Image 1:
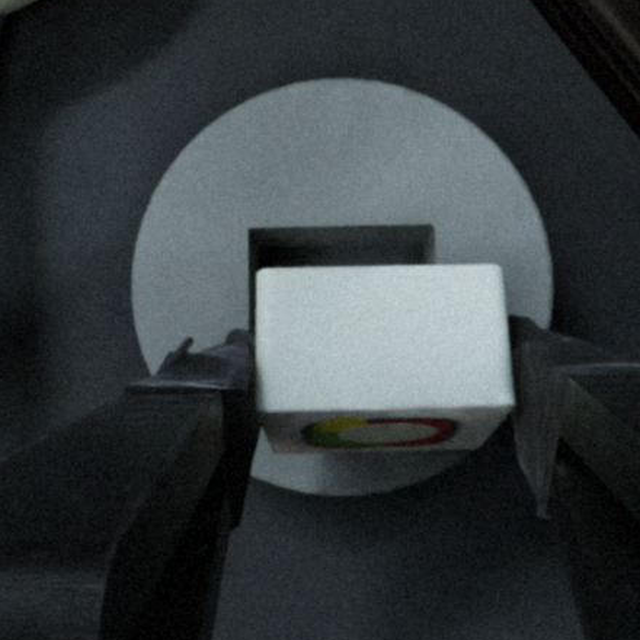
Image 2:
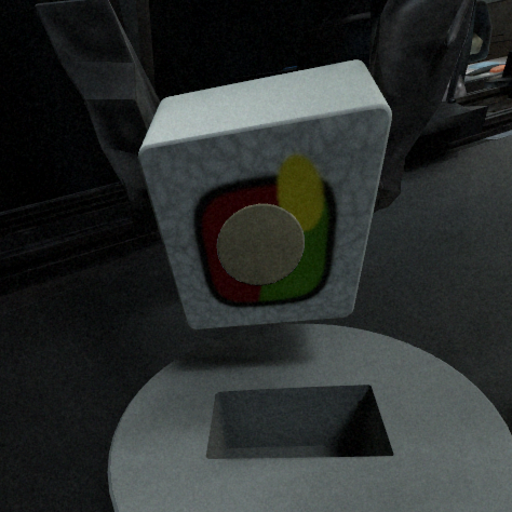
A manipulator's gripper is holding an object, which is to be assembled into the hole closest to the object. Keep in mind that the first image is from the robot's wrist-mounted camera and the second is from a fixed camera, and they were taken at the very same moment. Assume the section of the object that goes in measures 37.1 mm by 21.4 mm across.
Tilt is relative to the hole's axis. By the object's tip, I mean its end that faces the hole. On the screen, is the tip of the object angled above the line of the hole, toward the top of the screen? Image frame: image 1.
No
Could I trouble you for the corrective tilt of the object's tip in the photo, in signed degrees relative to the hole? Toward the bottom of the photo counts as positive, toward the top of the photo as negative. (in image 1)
-12°
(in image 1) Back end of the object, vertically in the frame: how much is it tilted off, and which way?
12°, up
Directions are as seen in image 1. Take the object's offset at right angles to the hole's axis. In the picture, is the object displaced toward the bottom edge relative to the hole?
Yes
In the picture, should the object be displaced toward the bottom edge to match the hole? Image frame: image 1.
No
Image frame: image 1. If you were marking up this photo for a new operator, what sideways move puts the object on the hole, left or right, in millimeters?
Left, 5.6 mm
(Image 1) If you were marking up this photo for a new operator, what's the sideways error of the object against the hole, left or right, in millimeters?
Right, 5.6 mm
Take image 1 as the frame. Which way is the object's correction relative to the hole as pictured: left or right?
Left
